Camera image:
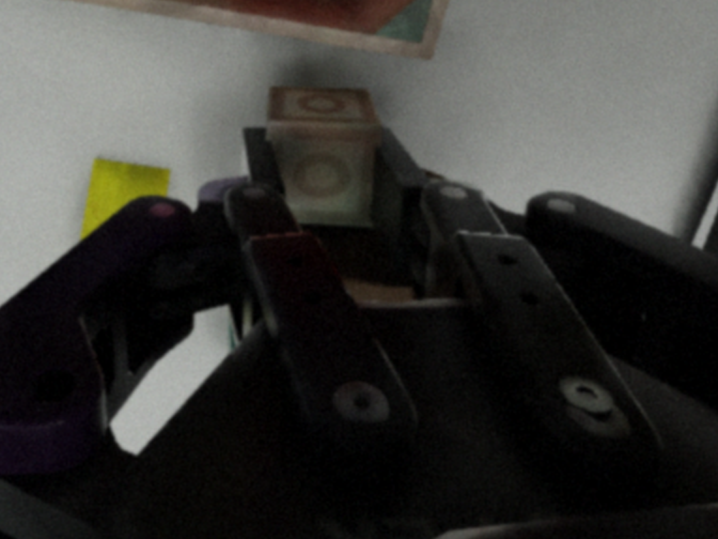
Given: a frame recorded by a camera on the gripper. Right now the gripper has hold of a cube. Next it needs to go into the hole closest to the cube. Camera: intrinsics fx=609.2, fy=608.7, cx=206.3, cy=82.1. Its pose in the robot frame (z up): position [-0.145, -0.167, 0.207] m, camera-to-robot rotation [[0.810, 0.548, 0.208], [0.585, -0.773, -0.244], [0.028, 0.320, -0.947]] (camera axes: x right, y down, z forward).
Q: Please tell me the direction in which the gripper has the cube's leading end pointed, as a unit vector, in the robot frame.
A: [0.59, -0.81, 0.00]
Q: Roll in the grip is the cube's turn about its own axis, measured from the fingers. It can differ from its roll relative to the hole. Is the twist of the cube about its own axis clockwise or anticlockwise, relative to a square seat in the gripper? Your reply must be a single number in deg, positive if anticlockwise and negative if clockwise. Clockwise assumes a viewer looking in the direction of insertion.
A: -7
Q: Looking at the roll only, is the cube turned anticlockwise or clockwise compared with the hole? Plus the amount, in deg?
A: Clockwise, 7°
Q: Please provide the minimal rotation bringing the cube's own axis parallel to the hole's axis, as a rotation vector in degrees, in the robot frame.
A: [0, 0, 0]
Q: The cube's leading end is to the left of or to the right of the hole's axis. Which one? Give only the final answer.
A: Left
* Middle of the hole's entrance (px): (367, 207)
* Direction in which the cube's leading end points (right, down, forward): [0.01, 0.95, 0.32]
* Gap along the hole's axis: 2.4 mm
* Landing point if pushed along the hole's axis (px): (315, 205)
